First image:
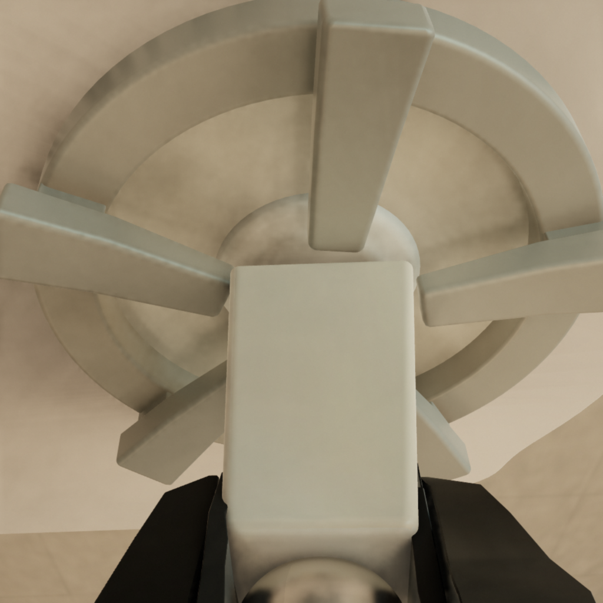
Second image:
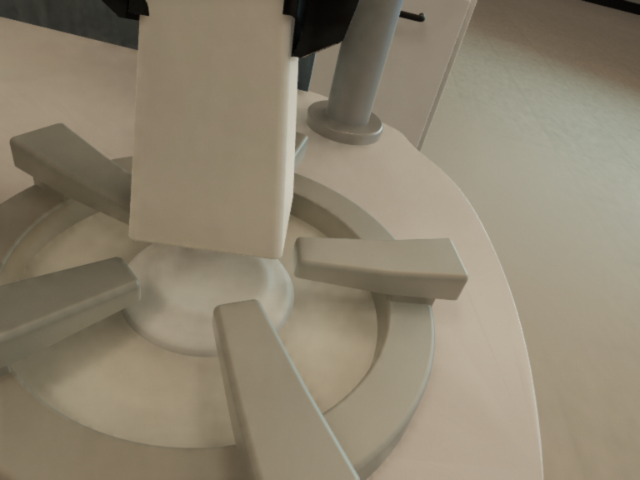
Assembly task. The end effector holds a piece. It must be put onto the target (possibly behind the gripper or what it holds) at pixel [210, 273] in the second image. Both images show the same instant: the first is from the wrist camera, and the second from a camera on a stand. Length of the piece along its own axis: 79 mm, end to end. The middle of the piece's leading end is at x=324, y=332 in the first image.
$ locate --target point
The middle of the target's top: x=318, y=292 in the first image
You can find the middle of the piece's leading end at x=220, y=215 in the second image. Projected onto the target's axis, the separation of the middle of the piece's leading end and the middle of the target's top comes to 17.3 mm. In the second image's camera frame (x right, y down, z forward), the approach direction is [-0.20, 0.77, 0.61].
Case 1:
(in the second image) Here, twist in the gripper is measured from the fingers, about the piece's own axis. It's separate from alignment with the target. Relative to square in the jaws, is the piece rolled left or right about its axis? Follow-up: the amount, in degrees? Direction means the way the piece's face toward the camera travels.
1 degree right

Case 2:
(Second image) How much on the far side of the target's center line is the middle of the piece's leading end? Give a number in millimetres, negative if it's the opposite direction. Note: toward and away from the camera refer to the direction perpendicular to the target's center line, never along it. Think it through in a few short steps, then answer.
The second image: leading end at x=220, y=215, target at x=210, y=273
The first image: leading end at x=324, y=332, target at x=318, y=292
Let g be the gap along the axis, d the offset away from the second image's camera, and s the offset to the right in the second image
s ≈ 1.2 mm
In the second image it looks 15.5 mm out along the axis: 0.72 g + 0.69 d = 15.5
In the first image it looks 8.6 mm out along the axis: 0.69 g - 0.71 d - 0.11 s = 8.6
Solving: g = 17.2 mm, d = 4.5 mm
So: +4.5

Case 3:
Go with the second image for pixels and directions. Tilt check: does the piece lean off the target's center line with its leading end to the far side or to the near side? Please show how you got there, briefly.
If it were straight, the piece would be seen about 53° from end-on
It's seen about 61° from end-on
Its rear end leans 61 - 53 = 8° to the far side, so its leading end points to the near side
So: Near side

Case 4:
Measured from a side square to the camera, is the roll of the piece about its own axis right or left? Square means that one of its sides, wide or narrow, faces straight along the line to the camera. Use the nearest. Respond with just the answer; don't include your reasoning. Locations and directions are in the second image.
Left

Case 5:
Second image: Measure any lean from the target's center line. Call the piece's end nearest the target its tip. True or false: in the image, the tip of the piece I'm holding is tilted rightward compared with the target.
True

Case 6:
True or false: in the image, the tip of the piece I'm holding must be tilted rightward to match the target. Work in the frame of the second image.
False

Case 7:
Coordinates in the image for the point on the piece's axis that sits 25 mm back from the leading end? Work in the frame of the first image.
x=323, y=419

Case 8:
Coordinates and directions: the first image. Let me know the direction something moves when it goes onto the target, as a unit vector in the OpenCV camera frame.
[-0.04, -0.70, 0.72]

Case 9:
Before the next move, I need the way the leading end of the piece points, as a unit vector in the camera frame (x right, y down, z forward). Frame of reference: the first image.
[0.03, -0.61, 0.79]

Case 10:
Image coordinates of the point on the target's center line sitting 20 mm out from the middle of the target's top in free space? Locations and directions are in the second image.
x=215, y=216

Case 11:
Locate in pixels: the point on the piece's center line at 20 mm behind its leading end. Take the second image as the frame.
x=223, y=143

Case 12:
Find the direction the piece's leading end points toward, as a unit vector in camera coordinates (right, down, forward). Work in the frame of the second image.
[-0.14, 0.85, 0.51]

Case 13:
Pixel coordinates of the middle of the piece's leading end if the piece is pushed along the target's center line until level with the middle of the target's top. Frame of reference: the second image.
x=216, y=263

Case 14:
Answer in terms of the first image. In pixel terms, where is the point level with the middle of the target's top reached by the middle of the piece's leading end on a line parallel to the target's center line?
x=319, y=277

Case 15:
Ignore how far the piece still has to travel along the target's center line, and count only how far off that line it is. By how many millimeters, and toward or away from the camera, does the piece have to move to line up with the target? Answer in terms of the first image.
4.5 mm away from the camera.

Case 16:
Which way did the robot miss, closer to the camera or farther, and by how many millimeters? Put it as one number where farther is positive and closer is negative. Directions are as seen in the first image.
-4.5 mm
